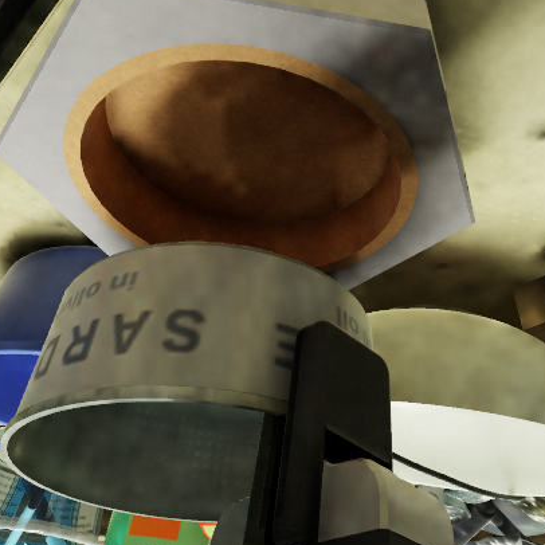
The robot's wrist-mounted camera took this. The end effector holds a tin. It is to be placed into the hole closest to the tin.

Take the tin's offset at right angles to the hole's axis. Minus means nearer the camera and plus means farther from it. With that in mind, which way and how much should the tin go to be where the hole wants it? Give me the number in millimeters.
-29.7 mm

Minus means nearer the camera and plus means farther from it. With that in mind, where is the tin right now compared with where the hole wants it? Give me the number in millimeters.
+29.7 mm

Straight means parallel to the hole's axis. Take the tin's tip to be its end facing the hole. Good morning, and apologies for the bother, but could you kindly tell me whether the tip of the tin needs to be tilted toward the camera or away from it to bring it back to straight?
Toward

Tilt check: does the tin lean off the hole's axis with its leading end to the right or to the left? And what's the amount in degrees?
Left, 1°

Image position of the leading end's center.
[220, 330]

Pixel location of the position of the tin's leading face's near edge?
[237, 240]

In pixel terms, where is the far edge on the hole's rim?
[227, 270]

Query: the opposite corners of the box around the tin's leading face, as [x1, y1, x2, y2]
[65, 239, 368, 392]

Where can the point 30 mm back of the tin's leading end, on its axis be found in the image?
[201, 451]

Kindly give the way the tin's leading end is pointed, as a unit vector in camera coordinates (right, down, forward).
[0.02, -0.68, 0.73]

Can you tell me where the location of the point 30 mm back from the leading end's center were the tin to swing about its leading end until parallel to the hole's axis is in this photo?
[198, 453]

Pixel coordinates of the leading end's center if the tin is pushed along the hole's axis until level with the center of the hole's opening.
[234, 250]
